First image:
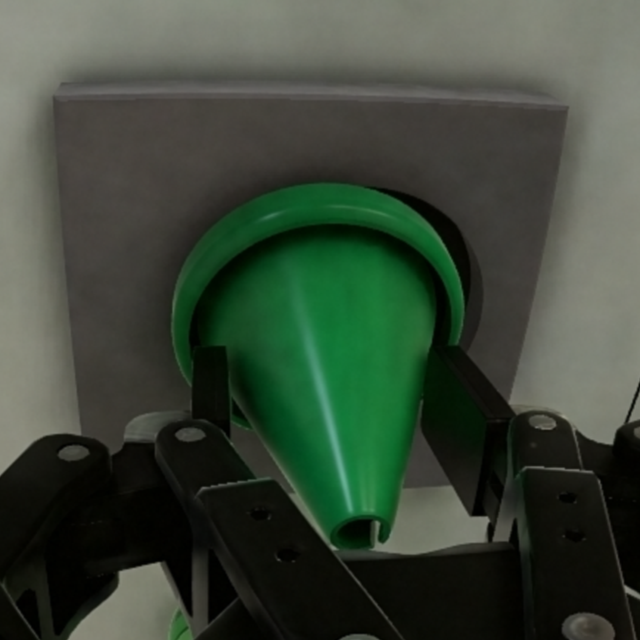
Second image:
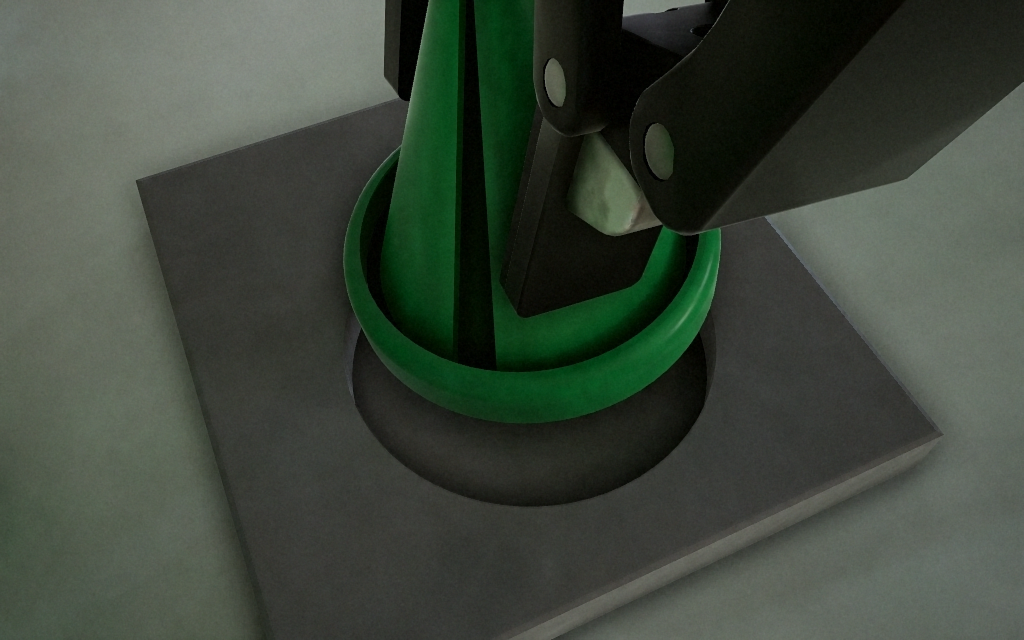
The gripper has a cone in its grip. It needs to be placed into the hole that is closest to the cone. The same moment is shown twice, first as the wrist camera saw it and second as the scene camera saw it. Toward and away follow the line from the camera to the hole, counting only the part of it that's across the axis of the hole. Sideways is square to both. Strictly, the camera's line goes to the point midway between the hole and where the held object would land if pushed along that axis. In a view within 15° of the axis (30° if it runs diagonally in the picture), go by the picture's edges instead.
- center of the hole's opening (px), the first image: (352, 317)
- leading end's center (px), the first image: (316, 311)
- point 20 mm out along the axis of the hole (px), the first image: (367, 359)
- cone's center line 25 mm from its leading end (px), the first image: (330, 377)
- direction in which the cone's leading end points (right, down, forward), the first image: [0.00, -0.55, 0.84]
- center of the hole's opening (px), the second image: (529, 330)
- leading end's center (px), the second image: (532, 259)
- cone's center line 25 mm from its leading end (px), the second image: (518, 173)
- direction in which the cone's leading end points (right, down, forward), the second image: [0.11, 0.53, 0.84]
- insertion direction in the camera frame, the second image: [0.01, 0.56, 0.83]
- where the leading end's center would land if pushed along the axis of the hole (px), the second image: (532, 279)
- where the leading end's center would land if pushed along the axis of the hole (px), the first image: (312, 298)

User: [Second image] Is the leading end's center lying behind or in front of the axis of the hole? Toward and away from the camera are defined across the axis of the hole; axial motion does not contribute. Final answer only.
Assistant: behind

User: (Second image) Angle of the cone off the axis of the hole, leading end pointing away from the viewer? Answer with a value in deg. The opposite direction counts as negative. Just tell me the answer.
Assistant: +2

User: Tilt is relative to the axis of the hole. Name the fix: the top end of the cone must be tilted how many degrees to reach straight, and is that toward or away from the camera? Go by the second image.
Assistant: 2 degrees away from the camera

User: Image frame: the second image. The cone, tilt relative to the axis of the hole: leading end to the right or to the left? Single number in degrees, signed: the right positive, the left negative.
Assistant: +6

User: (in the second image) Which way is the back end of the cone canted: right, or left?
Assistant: It's canted left.

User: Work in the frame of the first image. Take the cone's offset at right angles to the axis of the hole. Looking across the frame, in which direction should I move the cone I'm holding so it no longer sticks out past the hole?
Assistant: To the right.

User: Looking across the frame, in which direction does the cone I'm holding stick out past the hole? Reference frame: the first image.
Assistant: To the left.
